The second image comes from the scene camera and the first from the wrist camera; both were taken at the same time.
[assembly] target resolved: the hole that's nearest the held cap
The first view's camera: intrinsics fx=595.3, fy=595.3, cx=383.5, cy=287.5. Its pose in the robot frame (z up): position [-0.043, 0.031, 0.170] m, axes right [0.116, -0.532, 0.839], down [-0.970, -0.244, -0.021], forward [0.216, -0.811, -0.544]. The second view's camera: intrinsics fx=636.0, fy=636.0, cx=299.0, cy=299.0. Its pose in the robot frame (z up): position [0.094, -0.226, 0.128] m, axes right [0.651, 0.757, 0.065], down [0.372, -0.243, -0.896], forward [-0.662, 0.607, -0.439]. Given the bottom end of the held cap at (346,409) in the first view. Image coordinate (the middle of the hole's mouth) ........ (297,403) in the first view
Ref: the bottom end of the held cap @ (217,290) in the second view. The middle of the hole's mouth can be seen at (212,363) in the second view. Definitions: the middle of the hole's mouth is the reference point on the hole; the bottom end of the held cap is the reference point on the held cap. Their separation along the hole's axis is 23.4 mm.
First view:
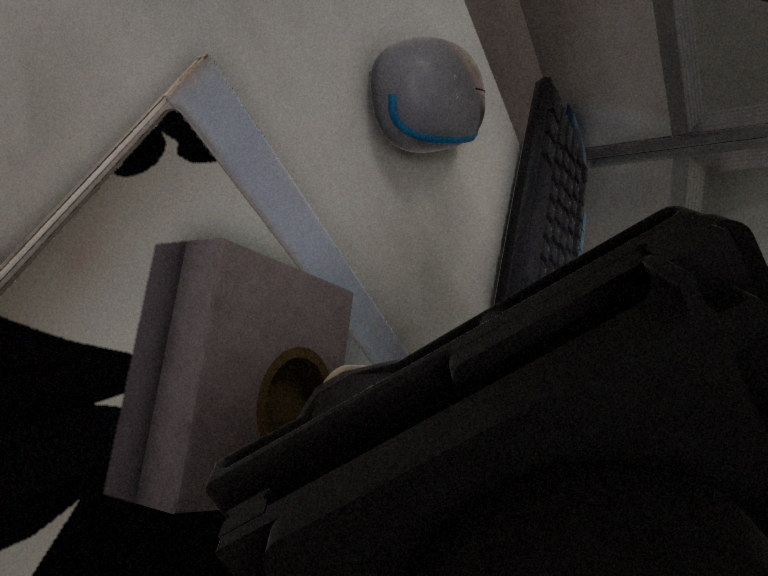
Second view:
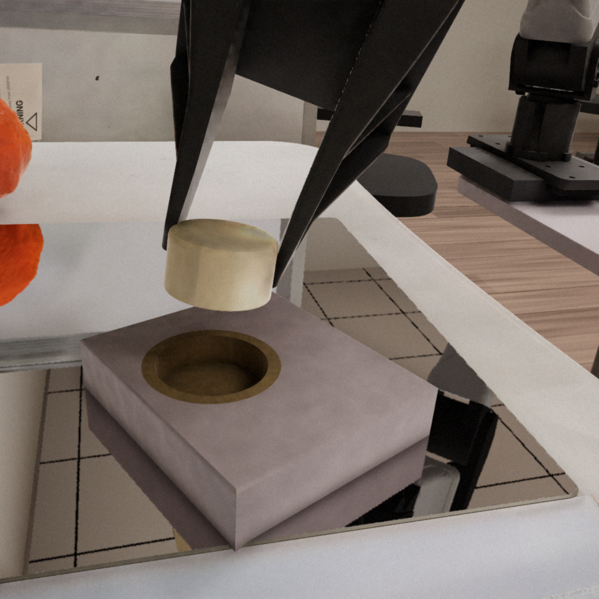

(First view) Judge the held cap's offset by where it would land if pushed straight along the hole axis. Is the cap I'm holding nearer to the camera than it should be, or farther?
It's nearer than it should be.
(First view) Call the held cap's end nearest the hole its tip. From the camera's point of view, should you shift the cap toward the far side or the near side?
The far side
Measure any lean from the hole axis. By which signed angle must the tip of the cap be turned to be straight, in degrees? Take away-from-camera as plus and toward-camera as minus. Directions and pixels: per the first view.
-7°
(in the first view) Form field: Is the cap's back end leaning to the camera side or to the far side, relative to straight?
The back end leans 7° to the camera side.
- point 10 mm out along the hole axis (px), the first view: (319,406)
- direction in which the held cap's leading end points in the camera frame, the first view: [-0.76, 0.05, 0.64]
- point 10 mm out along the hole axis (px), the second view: (212,333)
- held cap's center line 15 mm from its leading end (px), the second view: (223,239)
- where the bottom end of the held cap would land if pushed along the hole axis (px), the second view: (217,361)
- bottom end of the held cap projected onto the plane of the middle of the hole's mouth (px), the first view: (294,403)
